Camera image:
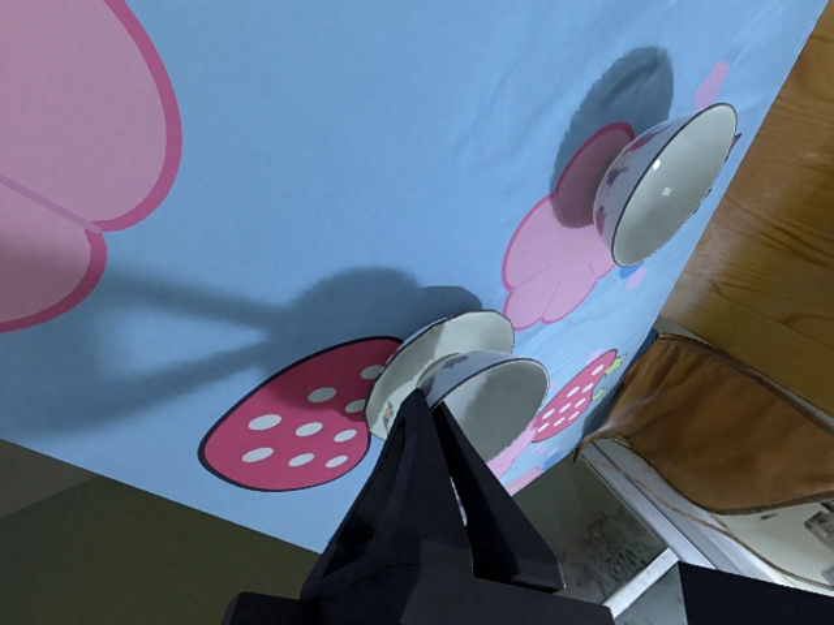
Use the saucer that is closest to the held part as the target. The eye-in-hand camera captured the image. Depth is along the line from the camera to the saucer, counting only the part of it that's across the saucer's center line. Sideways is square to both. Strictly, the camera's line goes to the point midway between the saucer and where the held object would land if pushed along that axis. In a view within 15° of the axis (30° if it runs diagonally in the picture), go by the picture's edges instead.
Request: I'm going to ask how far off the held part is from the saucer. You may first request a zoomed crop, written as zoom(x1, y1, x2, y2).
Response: zoom(250, 200, 580, 530)
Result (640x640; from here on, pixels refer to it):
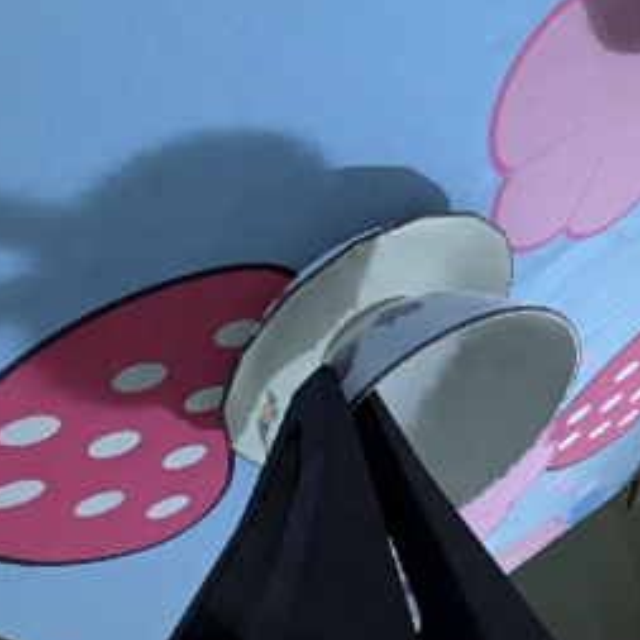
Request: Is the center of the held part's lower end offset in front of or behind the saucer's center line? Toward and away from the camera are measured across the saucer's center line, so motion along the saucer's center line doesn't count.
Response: In front
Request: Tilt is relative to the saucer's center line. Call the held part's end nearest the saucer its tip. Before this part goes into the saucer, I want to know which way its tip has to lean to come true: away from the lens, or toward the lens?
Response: Toward the lens
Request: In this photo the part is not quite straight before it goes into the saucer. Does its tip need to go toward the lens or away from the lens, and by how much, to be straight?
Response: Toward the lens, 5°
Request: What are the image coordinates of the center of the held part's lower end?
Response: [378, 346]
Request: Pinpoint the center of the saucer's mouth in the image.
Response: [381, 353]
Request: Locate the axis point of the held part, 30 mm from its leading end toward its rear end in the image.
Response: [433, 421]
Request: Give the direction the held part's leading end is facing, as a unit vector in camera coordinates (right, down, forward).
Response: [-0.44, -0.53, 0.73]
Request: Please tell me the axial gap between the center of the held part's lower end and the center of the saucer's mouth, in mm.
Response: 6 mm
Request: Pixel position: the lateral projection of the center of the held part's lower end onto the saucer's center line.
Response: [391, 367]
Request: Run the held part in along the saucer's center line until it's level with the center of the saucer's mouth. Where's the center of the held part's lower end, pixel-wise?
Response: [367, 332]
